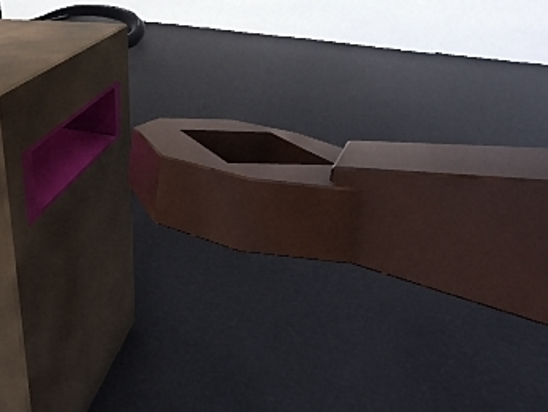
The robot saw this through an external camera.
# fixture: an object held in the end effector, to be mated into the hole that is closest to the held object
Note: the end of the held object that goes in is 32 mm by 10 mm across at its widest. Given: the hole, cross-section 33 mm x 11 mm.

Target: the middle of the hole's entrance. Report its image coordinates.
(80, 142)
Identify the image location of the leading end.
(143, 149)
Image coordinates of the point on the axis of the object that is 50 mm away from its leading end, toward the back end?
(512, 245)
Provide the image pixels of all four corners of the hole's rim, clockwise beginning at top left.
(31, 151), (114, 87), (116, 135), (37, 213)
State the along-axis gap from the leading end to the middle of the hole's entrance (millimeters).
12 mm
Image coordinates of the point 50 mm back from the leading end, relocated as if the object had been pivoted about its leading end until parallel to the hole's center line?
(507, 207)
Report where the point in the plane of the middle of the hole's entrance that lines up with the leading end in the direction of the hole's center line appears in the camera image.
(82, 139)
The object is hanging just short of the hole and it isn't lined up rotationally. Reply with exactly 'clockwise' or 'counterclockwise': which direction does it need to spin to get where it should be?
counterclockwise
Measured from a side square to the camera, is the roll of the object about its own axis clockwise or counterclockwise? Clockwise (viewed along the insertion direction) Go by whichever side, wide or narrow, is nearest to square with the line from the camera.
counterclockwise
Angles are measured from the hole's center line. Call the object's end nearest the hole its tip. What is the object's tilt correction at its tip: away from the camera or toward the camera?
The tip needs 5° toward the camera.
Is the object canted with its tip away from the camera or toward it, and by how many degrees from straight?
Tip away from the camera, 5°
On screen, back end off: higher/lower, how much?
Lower, 5°
